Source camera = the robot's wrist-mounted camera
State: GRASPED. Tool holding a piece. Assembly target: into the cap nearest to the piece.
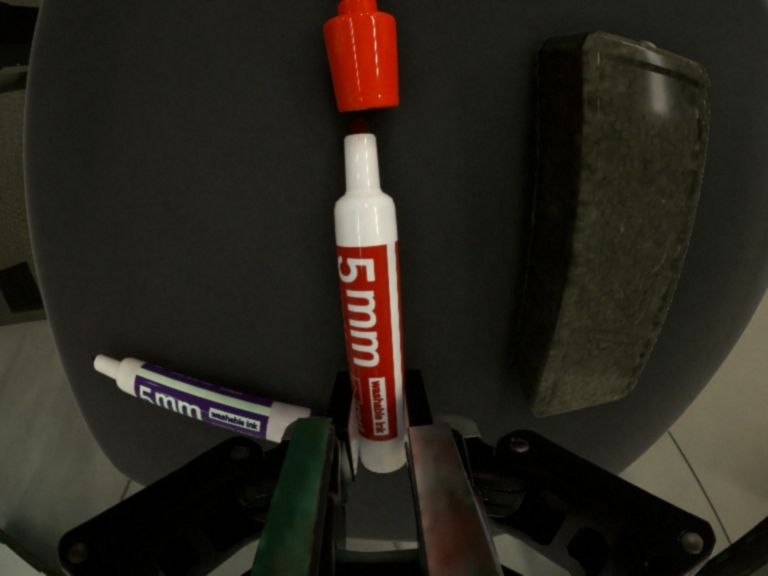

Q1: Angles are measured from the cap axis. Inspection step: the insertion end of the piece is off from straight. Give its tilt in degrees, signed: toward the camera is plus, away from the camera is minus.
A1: -12°

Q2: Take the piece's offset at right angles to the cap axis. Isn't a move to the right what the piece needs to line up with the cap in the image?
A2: Yes

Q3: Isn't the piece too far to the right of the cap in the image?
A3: No

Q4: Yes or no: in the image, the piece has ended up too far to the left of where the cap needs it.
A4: Yes

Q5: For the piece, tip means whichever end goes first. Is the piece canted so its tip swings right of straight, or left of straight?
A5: Right
